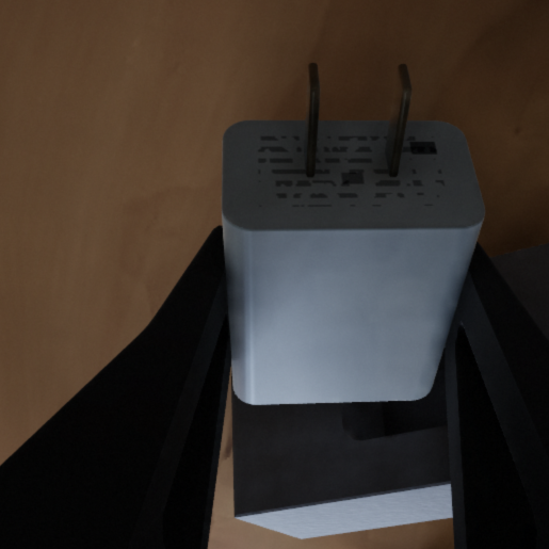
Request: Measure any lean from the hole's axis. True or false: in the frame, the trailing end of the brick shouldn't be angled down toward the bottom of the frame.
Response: False
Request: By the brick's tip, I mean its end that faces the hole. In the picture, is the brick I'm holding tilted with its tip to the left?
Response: Yes
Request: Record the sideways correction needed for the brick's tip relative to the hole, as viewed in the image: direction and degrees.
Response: Right, 25°
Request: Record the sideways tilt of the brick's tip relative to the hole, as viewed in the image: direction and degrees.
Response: Left, 25°
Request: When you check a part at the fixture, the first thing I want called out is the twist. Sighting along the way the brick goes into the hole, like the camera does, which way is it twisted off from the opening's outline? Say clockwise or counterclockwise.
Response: counterclockwise
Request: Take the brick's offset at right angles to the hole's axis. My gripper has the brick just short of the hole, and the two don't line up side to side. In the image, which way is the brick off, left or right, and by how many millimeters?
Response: Left, 11.8 mm
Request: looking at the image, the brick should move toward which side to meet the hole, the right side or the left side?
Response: the right side
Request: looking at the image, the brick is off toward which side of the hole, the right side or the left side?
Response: the left side
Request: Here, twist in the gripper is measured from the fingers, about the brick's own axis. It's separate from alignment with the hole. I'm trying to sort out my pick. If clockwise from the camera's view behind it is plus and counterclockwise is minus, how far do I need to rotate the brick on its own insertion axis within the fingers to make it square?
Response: 5°
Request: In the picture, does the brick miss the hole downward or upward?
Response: It misses downward in the picture.
